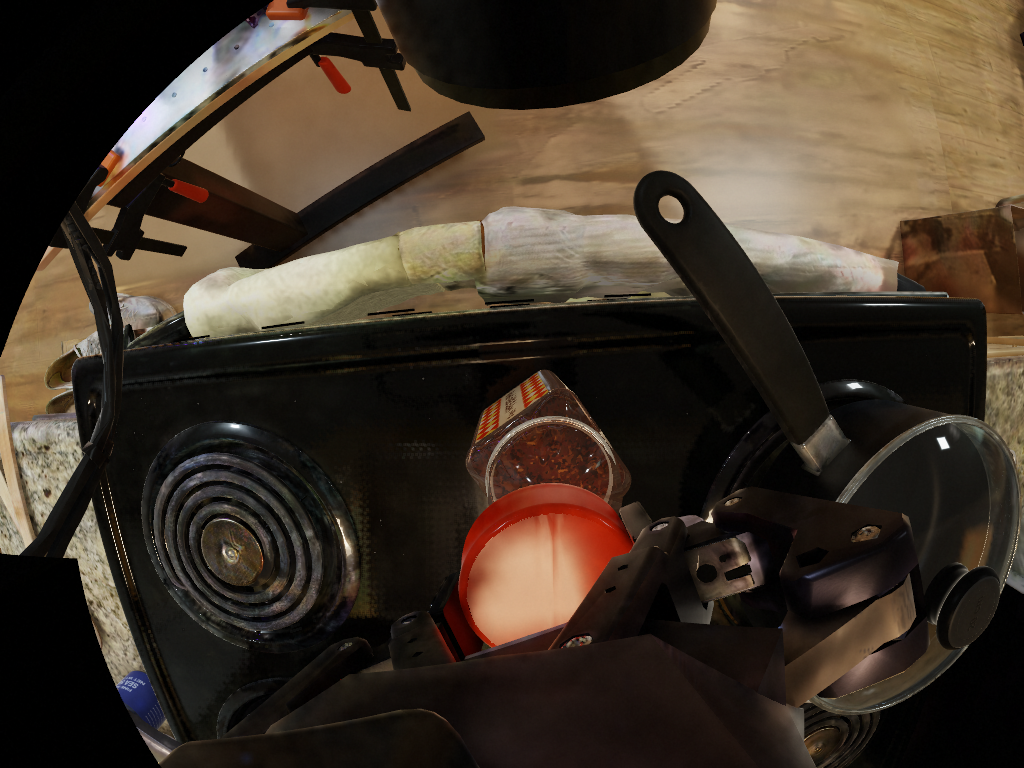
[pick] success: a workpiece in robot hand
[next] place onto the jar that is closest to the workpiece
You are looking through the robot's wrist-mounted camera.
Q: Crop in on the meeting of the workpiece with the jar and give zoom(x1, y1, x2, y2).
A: zoom(400, 350, 700, 650)
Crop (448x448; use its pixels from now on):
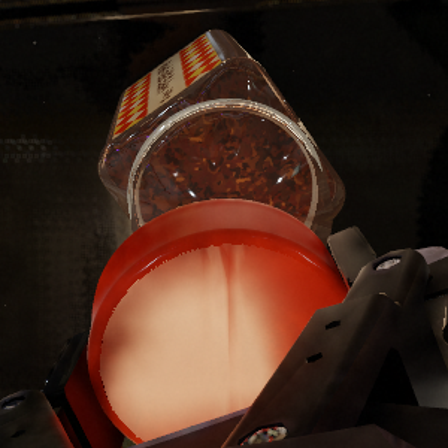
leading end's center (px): [219, 316]
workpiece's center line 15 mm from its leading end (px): [224, 347]
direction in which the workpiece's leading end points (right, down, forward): [-0.01, -0.11, 0.99]
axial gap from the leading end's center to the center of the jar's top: 24.7 mm
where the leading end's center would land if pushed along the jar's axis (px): [213, 275]

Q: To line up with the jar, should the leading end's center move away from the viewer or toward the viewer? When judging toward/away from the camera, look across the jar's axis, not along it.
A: toward

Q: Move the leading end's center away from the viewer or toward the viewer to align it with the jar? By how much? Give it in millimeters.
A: 13.3 mm toward

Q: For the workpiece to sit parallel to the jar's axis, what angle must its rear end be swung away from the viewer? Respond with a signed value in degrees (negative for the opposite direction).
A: 0

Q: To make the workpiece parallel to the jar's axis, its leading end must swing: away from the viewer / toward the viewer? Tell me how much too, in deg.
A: 0°

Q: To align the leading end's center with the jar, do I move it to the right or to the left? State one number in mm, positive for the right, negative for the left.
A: +7.7

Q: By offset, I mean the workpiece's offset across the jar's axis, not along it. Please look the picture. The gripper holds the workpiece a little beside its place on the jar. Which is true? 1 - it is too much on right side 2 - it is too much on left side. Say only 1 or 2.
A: 2
